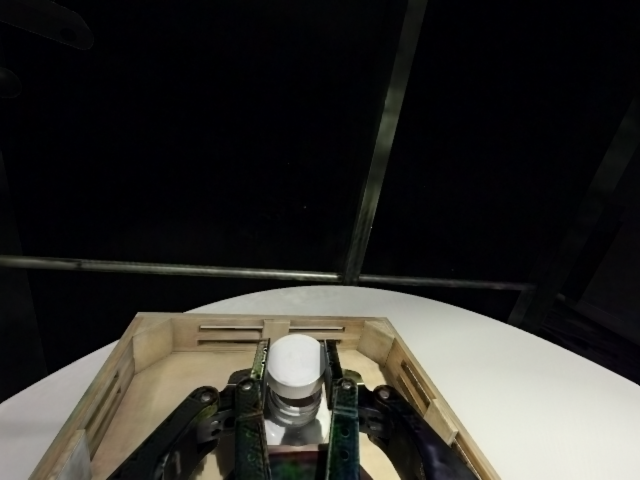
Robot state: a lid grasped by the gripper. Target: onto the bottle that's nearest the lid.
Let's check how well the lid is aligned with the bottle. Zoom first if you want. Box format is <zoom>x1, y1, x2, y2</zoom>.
<zoom>250, 340, 350, 440</zoom>
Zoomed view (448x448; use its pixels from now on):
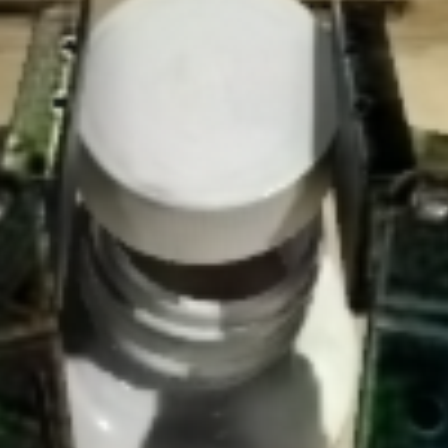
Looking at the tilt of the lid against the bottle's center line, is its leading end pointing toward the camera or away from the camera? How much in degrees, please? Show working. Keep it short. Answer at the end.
If it were straight, the lid would be seen about 44° from end-on
It's seen about 37° from end-on
Its rear end leans 44 - 37 = 7° toward the camera, so its leading end points away from the camera
So: away, 7 degrees
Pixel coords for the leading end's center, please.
(206, 132)
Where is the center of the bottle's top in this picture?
(211, 202)
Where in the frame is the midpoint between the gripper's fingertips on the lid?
(209, 46)
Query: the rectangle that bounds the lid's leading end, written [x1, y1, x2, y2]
[69, 24, 341, 266]
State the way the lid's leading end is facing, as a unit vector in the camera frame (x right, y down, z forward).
[-0.08, 0.89, 0.44]
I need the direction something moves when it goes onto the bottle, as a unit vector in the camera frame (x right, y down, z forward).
[-0.19, 0.92, 0.33]
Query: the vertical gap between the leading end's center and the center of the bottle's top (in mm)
13.3 mm
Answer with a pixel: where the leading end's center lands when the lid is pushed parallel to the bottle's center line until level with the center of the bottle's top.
(192, 199)
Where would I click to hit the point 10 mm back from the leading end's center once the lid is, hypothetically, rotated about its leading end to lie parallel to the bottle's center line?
(217, 80)
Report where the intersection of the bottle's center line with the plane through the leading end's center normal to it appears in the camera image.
(226, 136)
